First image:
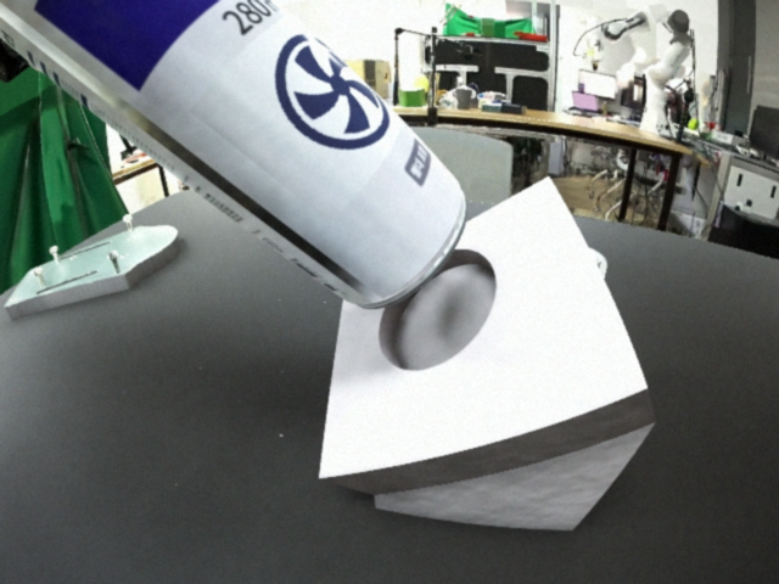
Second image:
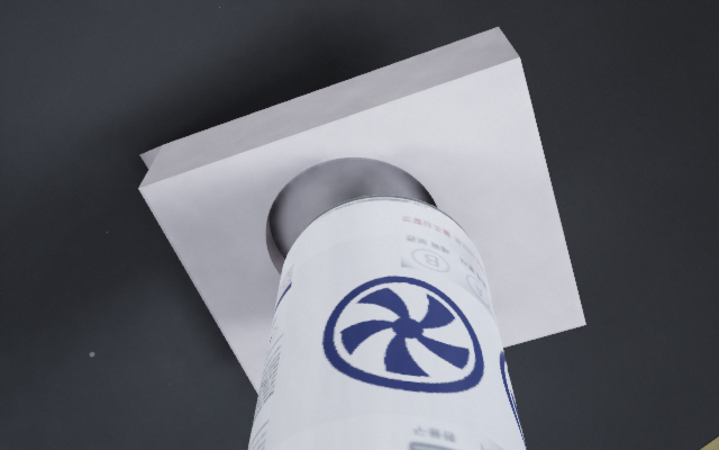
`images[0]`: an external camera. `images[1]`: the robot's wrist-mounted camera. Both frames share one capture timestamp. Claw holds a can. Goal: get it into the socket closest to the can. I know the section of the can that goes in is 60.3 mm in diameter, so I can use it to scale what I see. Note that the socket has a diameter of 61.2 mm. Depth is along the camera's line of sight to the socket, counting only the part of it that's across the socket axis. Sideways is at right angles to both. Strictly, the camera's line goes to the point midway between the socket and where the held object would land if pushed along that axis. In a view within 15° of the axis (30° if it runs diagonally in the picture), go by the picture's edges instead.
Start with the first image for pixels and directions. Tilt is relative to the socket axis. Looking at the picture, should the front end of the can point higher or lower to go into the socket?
lower
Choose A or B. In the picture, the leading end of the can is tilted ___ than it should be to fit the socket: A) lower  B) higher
B
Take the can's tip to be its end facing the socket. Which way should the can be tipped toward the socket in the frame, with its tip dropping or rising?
dropping
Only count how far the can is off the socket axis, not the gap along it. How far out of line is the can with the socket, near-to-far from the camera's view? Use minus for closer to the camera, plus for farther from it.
-2 mm
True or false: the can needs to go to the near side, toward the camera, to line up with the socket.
False
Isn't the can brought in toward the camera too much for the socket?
Yes
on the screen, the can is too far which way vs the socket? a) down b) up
b
